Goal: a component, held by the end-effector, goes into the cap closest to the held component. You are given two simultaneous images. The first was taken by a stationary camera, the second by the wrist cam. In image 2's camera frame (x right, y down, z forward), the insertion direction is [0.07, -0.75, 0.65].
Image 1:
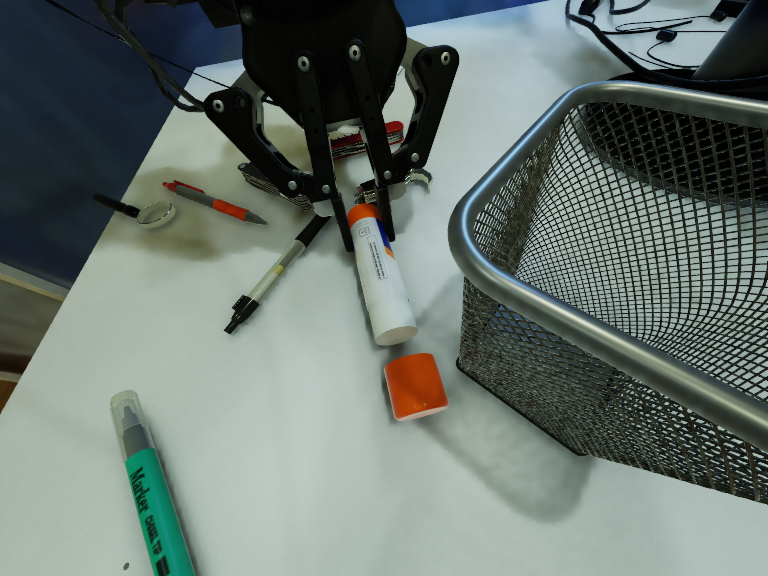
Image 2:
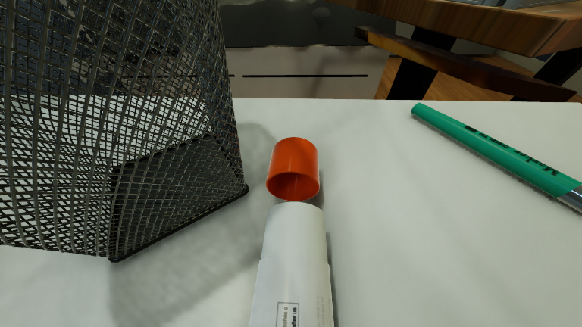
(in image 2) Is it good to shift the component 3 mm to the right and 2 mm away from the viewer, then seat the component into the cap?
Not yet. That move goes the wrong way. Shift the component 3 mm to the left and 2 mm away from the viewer. Then guide it straight in.
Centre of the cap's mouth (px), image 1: (408, 363)
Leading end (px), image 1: (396, 336)
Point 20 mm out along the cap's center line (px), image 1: (399, 329)
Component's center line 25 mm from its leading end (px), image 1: (386, 298)
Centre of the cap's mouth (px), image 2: (292, 188)
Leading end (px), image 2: (295, 216)
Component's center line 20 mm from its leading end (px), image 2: (293, 267)
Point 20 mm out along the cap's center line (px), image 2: (289, 227)
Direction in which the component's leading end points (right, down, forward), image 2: [0.06, -0.74, 0.67]
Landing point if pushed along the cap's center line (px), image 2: (297, 186)
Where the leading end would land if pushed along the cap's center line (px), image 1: (404, 363)
